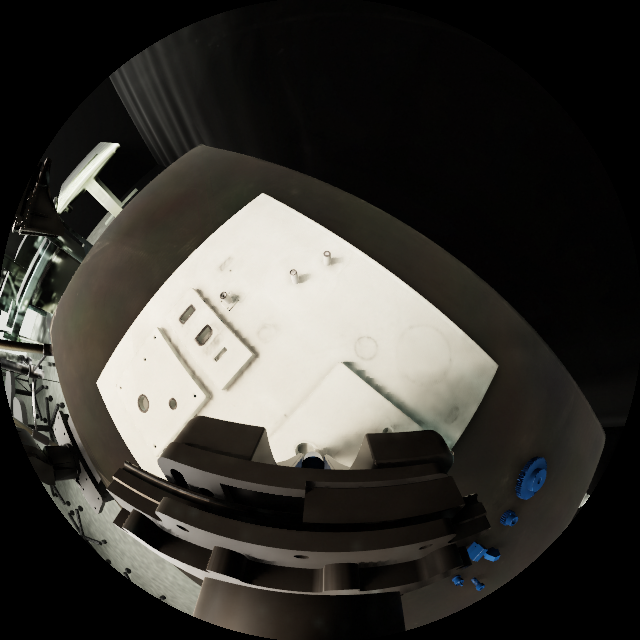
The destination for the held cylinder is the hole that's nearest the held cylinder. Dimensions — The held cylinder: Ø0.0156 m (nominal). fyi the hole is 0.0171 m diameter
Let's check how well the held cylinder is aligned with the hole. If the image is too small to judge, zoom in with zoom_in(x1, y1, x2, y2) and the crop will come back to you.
zoom_in(270, 410, 370, 510)
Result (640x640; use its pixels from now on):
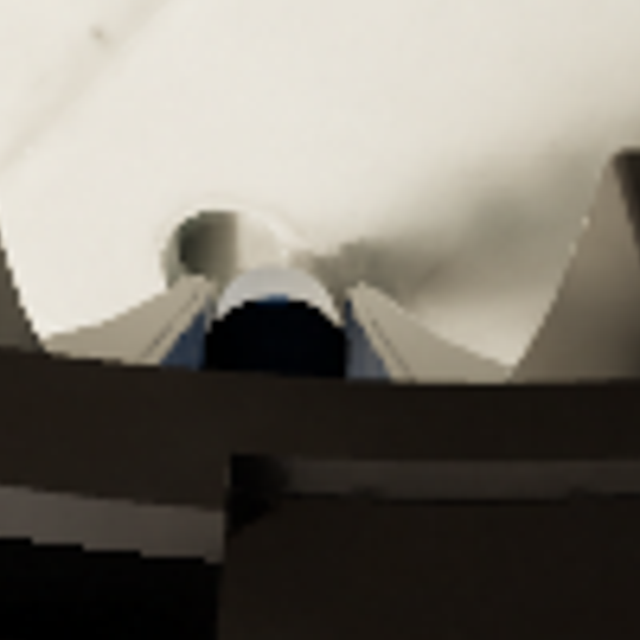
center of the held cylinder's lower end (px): (275, 320)
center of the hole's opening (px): (224, 266)
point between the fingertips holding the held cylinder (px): (271, 309)
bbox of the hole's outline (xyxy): [162, 208, 287, 323]
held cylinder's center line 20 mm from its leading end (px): (275, 337)
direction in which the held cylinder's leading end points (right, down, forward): [-0.03, 0.50, 0.87]
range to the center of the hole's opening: 20.5 cm

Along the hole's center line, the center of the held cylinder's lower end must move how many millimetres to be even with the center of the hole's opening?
Can't tell exactly from this far: about 4 to 26 mm. A closer look would help.
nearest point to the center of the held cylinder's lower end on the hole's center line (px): (219, 281)
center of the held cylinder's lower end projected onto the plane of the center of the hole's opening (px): (278, 304)
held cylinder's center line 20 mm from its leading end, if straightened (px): (264, 370)

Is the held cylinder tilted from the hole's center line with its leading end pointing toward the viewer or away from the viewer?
away

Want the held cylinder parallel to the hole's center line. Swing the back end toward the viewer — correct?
no

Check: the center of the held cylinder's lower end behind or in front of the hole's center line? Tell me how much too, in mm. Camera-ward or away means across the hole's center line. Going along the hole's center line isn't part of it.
behind, 3 mm

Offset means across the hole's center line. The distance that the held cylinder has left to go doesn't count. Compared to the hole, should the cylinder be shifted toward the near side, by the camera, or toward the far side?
Toward the near side, 3 mm.
